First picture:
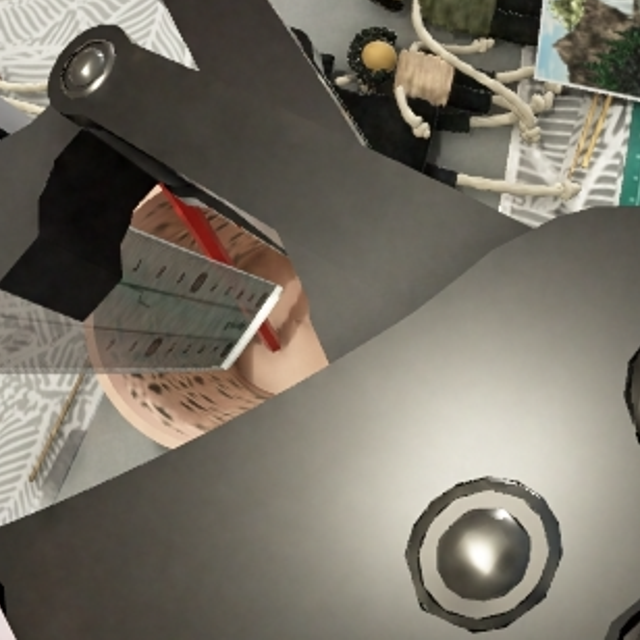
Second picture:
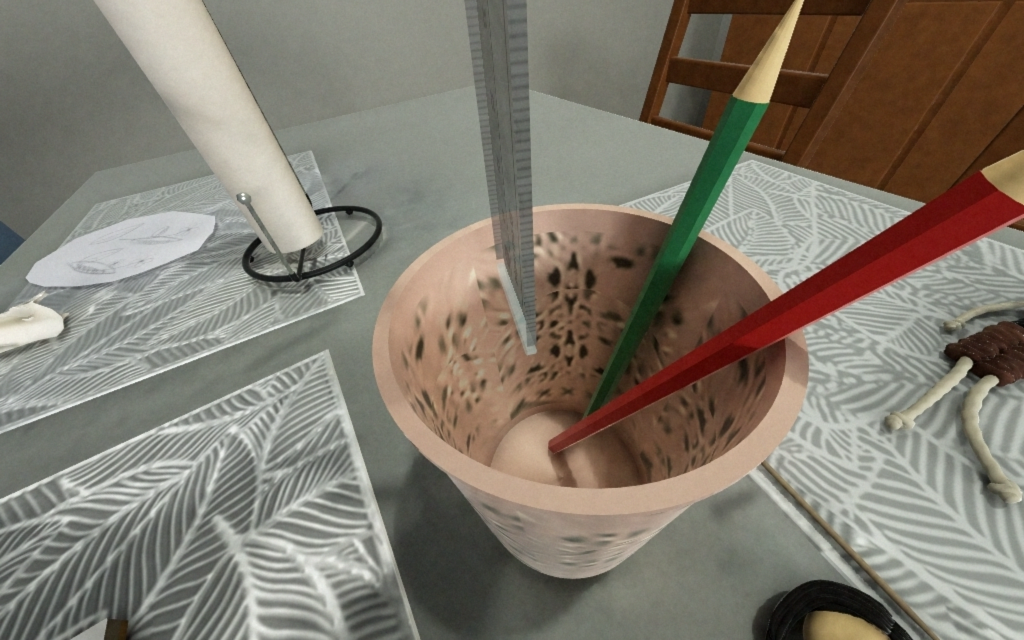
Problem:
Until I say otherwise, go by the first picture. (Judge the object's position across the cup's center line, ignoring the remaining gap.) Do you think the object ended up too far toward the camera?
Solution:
Yes

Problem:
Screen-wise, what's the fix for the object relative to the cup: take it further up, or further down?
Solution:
Take it further up on the screen.

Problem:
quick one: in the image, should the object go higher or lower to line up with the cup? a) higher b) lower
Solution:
a
